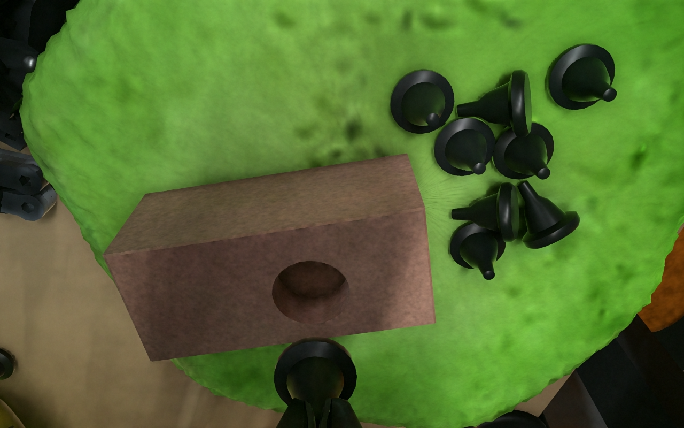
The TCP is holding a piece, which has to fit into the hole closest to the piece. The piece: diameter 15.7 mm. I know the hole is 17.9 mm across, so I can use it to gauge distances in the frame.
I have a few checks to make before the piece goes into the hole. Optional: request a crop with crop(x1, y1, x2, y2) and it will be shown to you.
crop(250, 158, 520, 428)
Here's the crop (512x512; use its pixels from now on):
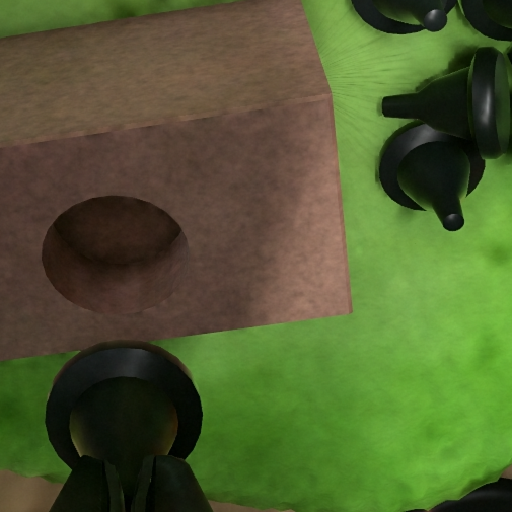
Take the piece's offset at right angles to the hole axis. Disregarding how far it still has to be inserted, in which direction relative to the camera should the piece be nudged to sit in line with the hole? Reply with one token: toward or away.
toward
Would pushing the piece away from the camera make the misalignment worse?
Yes
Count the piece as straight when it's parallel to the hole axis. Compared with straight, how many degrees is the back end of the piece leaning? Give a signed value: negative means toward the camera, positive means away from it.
-13°
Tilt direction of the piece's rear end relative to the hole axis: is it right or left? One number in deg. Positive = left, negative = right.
0
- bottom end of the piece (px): [124, 403]
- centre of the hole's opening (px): [115, 257]
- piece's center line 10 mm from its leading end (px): [122, 463]
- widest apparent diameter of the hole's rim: 149 px
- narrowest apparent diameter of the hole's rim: 119 px
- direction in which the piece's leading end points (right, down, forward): [-0.03, -0.27, 0.96]
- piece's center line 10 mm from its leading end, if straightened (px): [121, 482]
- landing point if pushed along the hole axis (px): [129, 268]
